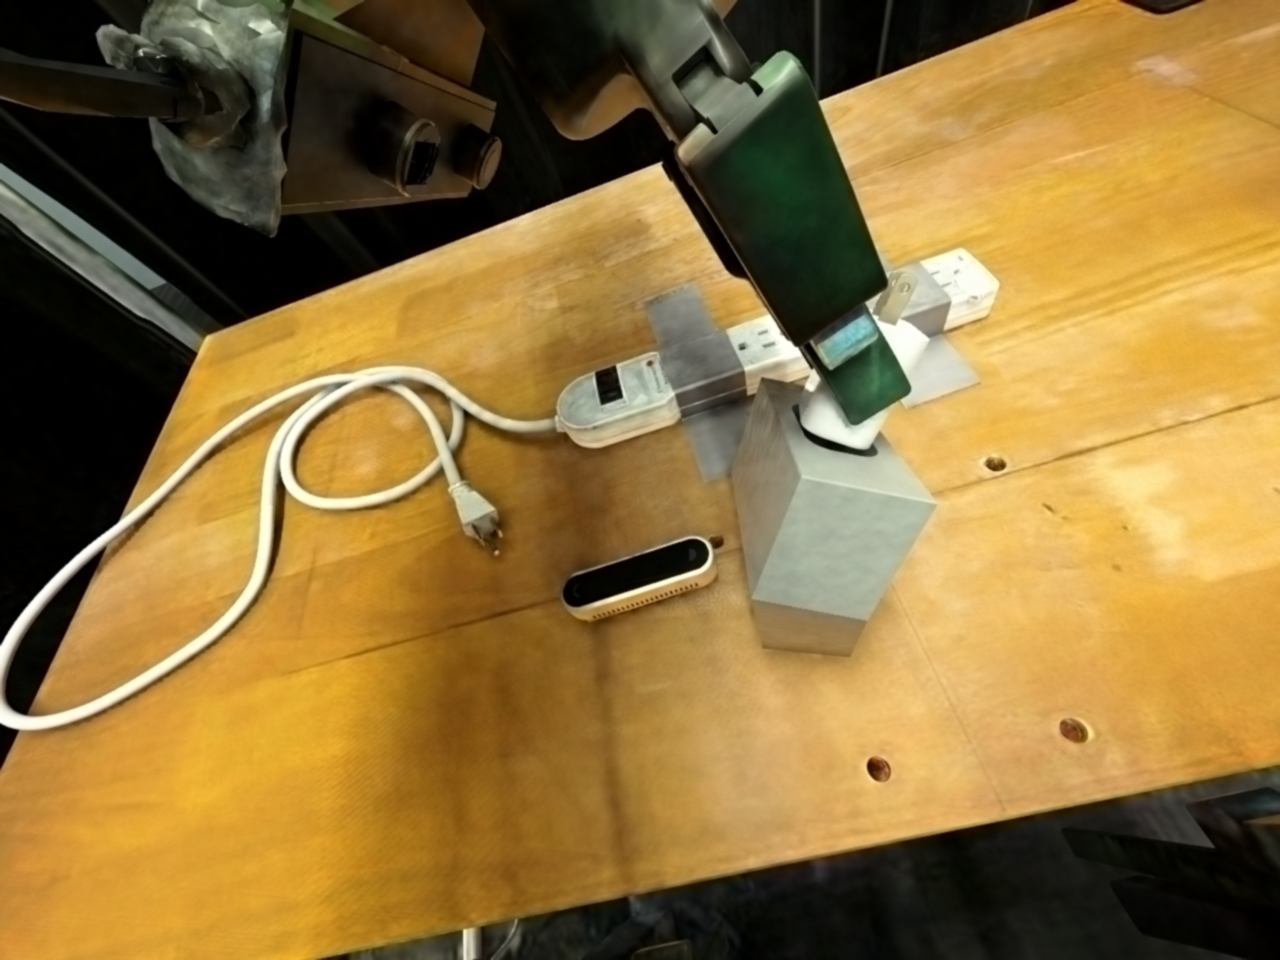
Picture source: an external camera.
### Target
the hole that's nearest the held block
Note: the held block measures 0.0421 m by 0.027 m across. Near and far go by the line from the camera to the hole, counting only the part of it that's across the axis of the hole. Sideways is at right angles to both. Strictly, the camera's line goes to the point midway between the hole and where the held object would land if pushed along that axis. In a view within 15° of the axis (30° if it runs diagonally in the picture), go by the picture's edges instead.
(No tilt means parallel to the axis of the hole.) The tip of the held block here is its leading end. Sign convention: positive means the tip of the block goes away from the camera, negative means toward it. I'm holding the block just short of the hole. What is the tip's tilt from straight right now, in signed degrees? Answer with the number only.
-2
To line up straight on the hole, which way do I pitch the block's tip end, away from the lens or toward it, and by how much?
Away from the lens, 2°
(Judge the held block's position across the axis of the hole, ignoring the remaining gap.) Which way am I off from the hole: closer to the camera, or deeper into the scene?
Deeper into the scene.
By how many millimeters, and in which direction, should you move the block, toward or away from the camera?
1.9 mm toward the camera
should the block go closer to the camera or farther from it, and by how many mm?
closer to the camera, 1.9 mm
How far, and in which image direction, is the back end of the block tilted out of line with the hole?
3° to the right
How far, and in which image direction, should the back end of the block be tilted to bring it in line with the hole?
3° to the left
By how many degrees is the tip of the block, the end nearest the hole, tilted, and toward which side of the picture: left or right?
3° to the left
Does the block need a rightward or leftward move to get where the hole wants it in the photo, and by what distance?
Rightward, 0.9 mm
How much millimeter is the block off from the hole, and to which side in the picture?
0.9 mm to the left
